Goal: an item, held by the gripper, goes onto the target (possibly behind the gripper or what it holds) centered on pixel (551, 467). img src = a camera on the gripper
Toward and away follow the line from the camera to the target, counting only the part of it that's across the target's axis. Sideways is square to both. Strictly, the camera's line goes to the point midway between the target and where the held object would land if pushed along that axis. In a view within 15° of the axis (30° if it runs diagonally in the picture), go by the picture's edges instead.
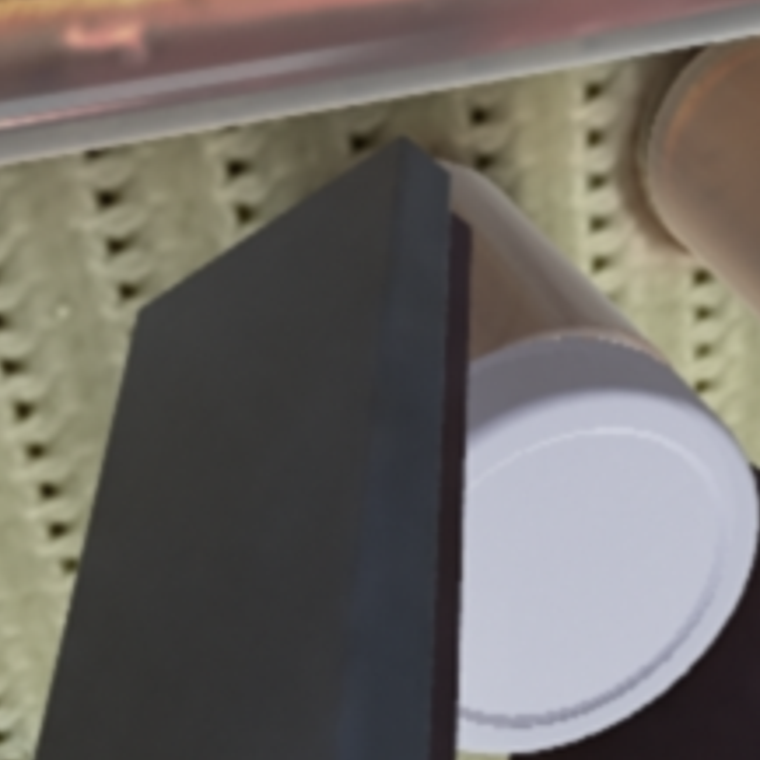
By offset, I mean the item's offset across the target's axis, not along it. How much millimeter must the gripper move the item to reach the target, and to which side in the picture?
3 mm to the right
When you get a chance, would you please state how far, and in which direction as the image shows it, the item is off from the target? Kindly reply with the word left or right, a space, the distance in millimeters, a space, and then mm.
left 3 mm
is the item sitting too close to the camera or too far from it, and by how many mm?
too close to the camera, 12 mm
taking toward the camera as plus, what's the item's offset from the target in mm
+12 mm
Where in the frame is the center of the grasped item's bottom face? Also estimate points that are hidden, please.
[527, 528]
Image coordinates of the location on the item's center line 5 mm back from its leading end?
[564, 579]
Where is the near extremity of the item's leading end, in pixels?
[420, 388]
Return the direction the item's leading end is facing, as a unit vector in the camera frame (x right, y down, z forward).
[-0.41, -0.54, 0.74]
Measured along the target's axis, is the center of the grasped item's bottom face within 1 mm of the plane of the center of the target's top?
no
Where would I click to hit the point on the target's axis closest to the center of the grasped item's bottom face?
[662, 612]
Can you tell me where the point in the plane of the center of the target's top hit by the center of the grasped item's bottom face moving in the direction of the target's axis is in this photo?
[423, 381]
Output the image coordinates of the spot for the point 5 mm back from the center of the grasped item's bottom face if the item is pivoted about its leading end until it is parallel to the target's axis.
[563, 579]
